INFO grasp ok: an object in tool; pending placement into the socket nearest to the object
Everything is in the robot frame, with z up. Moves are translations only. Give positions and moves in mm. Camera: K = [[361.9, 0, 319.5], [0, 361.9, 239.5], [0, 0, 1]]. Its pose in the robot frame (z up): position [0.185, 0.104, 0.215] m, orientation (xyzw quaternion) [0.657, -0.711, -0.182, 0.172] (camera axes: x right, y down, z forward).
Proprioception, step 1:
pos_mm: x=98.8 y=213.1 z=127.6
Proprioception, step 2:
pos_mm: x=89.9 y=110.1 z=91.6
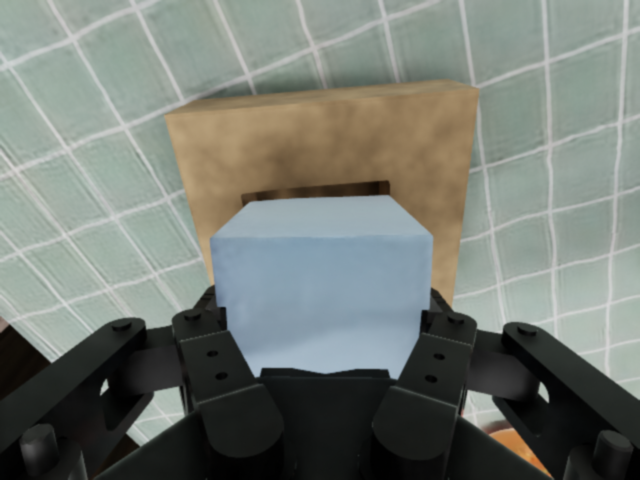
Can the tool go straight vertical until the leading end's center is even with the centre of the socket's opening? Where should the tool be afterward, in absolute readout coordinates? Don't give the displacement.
x=89.9 y=110.1 z=78.4
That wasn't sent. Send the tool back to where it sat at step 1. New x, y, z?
x=98.8 y=213.1 z=127.6
